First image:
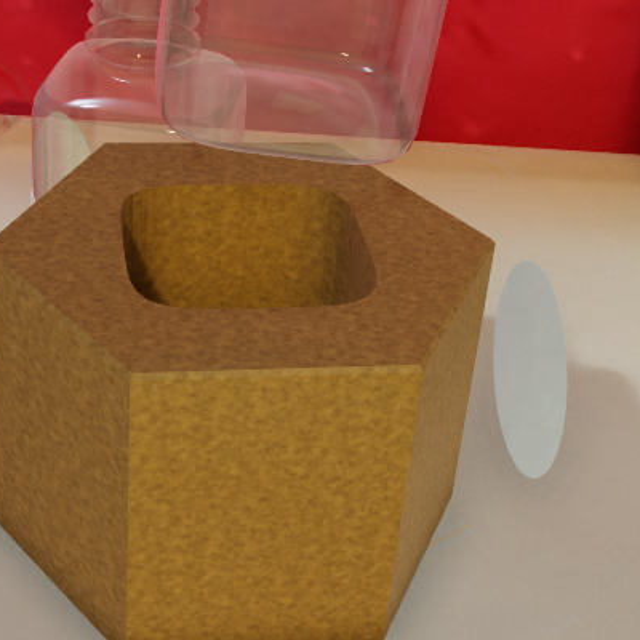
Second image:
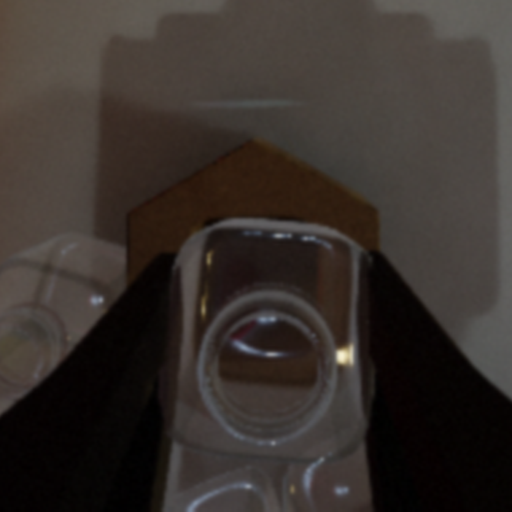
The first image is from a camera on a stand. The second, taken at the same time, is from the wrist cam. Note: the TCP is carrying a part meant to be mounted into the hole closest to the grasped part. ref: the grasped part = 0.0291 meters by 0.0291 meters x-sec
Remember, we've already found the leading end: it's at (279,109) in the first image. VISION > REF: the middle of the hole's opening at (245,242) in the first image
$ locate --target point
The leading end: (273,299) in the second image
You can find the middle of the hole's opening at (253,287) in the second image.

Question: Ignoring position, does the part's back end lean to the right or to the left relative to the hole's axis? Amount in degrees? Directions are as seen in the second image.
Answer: Right, 1 deg
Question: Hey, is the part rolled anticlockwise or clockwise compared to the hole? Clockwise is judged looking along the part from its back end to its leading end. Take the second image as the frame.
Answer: Clockwise
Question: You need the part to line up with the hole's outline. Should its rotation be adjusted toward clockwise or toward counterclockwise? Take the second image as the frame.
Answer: It should be adjusted toward counterclockwise.
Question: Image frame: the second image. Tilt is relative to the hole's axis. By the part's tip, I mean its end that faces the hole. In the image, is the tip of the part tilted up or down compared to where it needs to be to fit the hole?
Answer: down
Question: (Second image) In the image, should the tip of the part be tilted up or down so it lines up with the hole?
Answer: up
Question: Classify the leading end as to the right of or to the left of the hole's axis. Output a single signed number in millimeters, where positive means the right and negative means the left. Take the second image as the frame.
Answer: 5
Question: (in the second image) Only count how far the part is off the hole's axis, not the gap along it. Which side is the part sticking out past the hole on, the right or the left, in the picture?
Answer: right
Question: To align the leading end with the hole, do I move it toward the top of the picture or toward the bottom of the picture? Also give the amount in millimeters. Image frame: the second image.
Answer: Down, 2 mm
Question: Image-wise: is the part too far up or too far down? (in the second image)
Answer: Too far up
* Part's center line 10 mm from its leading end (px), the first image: (294,26)
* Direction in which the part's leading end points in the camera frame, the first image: [-0.17, 0.82, 0.55]
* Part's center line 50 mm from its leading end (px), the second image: (268,357)
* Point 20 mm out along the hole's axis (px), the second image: (247,310)
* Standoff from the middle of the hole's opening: 20 mm
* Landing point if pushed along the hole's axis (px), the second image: (276,277)
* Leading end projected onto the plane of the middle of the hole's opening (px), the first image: (268,263)
